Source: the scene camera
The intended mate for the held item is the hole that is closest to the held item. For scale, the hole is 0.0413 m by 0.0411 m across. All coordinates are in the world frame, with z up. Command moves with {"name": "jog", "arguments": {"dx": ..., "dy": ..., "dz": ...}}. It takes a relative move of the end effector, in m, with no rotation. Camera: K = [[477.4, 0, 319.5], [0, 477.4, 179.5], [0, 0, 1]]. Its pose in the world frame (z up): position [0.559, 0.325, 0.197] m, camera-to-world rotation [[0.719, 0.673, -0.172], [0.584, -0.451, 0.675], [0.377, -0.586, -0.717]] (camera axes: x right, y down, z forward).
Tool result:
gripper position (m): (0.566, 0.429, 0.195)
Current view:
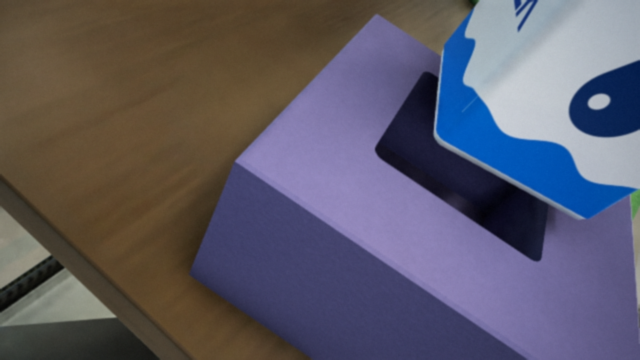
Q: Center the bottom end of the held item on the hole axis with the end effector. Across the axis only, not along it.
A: {"name": "jog", "arguments": {"dx": -0.001, "dy": -0.006, "dz": 0.000}}
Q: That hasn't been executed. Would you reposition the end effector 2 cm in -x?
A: {"name": "jog", "arguments": {"dx": -0.020, "dy": 0.000, "dz": 0.000}}
